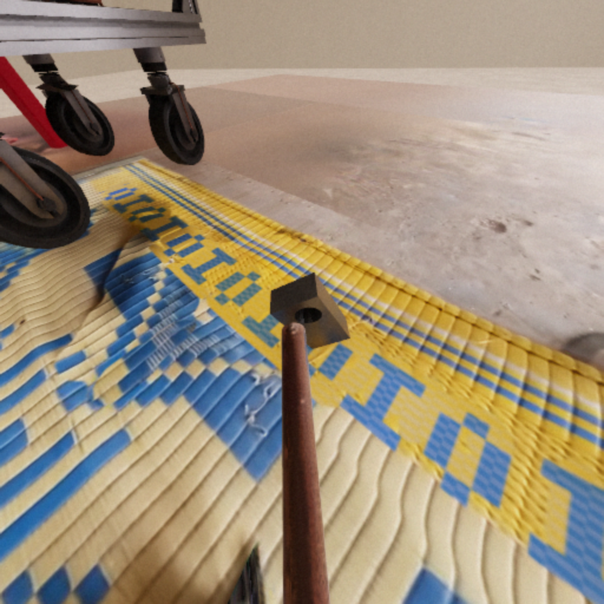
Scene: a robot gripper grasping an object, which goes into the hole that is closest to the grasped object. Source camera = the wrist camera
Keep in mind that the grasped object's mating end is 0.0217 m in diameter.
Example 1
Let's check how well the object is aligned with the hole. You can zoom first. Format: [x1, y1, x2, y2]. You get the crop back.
[230, 280, 390, 440]
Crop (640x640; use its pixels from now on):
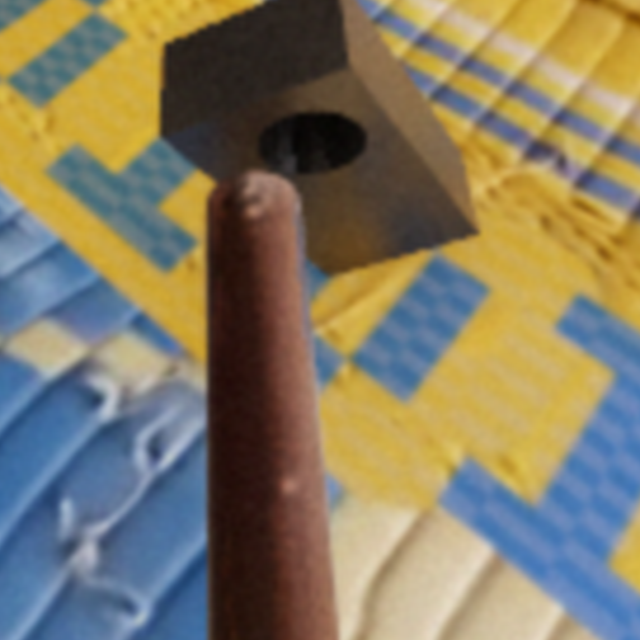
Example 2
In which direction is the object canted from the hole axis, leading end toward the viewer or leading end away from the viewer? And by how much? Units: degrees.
away, 2 degrees
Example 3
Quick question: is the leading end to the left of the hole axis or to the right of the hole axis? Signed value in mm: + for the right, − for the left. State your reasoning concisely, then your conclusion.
Leading end at (252, 196), hole at (312, 144)
Gap along the axis ≈ 9.2 mm
Pushed straight in, it lands at (250, 163)
Its miss has a component of 62.3 px to the left
Scale that way ≈ 4.26 px/mm
Offset = 62.3 / 4.26 = 14.6 mm
Final answer: -14.6
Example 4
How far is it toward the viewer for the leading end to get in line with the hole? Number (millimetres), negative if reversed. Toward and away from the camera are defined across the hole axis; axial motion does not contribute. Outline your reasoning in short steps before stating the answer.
Leading end at (252, 196), hole at (312, 144)
Gap along the axis ≈ 9.2 mm
Pushed straight in, it lands at (250, 163)
Its miss has a component of 14.6 px away from the viewer
Scale that way ≈ 2.36 px/mm
Offset = 14.6 / 2.36 = 6.2 mm
Final answer: 6.2
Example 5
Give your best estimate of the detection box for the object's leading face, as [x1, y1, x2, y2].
[206, 170, 297, 219]
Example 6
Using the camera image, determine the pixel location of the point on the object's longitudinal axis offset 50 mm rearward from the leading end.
(262, 416)
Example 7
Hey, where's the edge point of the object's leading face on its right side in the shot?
(297, 192)
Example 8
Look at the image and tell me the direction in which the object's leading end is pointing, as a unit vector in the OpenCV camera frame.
[-0.07, -0.77, 0.64]
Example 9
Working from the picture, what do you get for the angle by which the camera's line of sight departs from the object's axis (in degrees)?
57 degrees
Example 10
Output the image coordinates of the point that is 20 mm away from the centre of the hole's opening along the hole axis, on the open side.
(319, 220)
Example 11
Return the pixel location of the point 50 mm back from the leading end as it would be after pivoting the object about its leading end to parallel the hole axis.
(261, 419)
